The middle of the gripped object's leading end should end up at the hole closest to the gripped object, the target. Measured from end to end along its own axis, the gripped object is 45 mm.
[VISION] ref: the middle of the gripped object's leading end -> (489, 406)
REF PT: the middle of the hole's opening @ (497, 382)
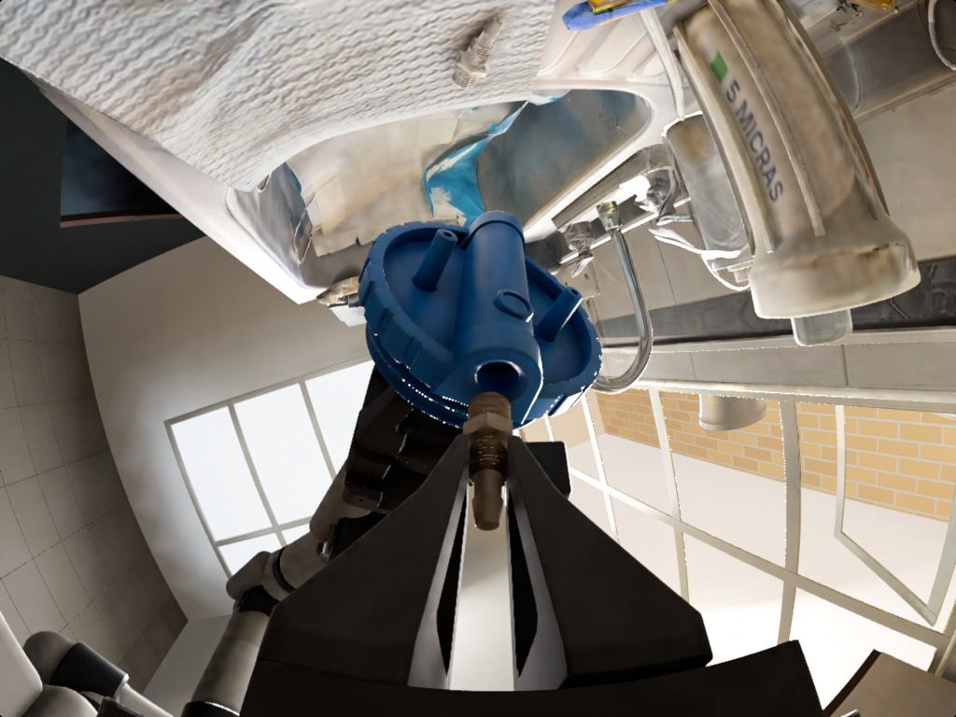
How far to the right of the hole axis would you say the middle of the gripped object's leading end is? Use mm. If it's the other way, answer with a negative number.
-2.4

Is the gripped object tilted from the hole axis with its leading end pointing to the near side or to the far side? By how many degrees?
7° to the far side

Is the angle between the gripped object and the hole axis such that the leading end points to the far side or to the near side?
far side

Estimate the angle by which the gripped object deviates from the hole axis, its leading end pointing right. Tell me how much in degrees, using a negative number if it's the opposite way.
0

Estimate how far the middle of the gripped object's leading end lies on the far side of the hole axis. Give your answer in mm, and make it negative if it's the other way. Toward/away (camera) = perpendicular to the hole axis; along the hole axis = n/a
9.1

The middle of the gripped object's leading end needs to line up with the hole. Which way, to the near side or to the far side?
near side
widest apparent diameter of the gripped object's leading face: 42 px
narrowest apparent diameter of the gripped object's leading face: 31 px
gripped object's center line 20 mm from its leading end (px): (488, 452)
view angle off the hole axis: 45°
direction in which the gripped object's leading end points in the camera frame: [0.03, -0.57, 0.82]
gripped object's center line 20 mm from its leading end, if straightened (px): (488, 457)
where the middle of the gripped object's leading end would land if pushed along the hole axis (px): (489, 402)
